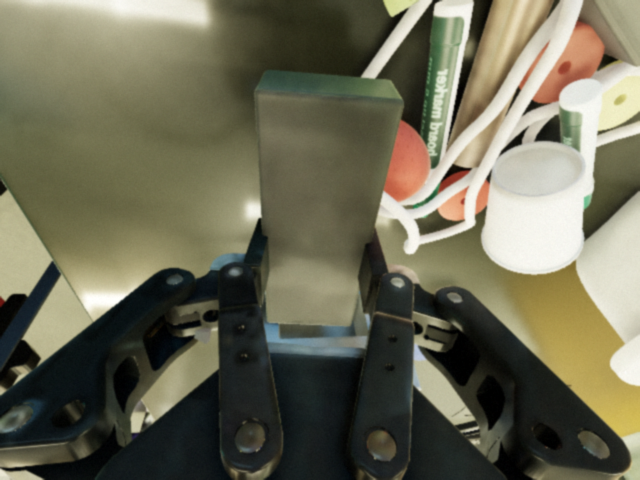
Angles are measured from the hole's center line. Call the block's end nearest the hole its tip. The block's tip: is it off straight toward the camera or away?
Toward, by 4°.

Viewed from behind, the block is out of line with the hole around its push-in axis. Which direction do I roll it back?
Counterclockwise

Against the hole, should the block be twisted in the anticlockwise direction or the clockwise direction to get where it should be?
anticlockwise

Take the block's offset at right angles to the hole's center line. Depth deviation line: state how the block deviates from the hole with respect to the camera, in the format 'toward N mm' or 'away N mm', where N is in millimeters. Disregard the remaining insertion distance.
away 3.2 mm

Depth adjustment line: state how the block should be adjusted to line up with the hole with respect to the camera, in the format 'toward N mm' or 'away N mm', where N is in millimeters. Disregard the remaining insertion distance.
toward 3.2 mm

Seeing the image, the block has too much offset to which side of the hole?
The left
